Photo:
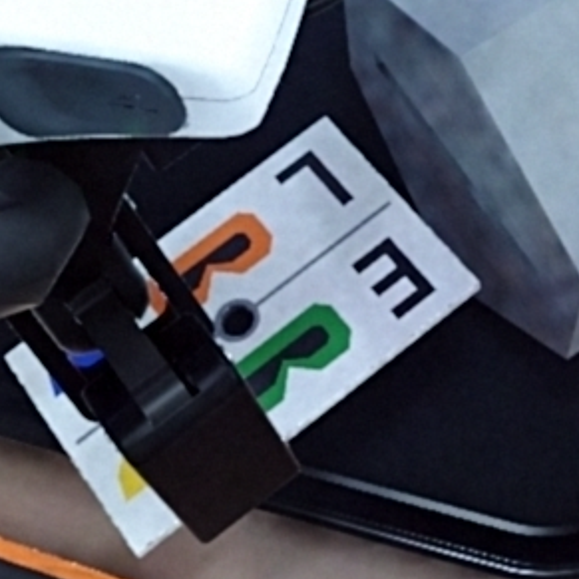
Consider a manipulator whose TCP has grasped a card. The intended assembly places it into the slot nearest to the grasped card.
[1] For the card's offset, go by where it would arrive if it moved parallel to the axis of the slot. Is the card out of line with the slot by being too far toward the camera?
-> No
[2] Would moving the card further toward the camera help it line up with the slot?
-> Yes
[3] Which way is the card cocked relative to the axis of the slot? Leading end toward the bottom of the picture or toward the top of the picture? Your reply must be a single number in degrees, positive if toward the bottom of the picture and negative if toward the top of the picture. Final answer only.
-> -5
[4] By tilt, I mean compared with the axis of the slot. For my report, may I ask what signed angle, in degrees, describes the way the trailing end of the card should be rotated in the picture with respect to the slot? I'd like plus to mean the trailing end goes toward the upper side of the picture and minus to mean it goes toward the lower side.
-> +5°
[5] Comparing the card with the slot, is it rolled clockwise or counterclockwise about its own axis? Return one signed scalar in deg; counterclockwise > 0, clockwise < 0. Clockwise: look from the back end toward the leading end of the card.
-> 13
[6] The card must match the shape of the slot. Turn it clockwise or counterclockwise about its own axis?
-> clockwise
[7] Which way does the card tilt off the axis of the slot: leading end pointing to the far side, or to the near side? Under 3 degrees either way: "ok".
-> ok
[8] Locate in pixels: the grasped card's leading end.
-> x=400, y=198
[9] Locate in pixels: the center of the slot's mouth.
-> x=453, y=164
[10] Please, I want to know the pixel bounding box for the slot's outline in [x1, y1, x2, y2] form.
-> [374, 51, 538, 282]
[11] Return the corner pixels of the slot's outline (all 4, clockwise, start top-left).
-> x=374, y=51, x=538, y=271, x=536, y=282, x=375, y=64
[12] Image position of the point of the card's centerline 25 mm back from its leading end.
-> x=327, y=254
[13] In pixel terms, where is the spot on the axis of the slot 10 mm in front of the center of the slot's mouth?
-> x=423, y=183
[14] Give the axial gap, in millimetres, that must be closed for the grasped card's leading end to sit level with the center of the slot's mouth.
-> 15 mm
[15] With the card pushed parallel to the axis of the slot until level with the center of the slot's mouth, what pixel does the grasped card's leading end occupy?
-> x=446, y=169
